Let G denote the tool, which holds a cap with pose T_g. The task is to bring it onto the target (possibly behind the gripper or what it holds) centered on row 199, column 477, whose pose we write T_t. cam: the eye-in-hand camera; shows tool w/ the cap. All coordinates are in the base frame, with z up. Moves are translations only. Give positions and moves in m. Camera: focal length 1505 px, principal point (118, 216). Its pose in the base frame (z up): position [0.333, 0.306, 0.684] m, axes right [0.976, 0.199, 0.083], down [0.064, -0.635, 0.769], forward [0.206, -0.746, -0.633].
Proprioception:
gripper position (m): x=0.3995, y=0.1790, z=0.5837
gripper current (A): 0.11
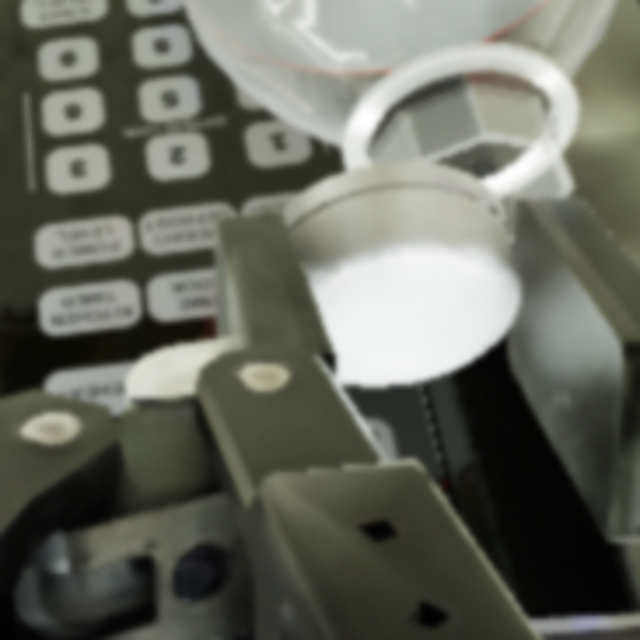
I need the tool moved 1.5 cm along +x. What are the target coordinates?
x=0.4145, y=0.1790, z=0.5837
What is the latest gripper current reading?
0.11 A
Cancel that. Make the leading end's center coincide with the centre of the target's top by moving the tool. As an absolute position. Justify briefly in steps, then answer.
Now at x=0.3995, y=0.1790, z=0.5837
Move by x=0.0118, y=0.0029, z=-0.0047
x: 0.3995 + 0.0118 = 0.4113
y: 0.1790 + 0.0029 = 0.1819
z: 0.5837 - 0.0047 = 0.5790
=> x=0.4113, y=0.1819, z=0.5790
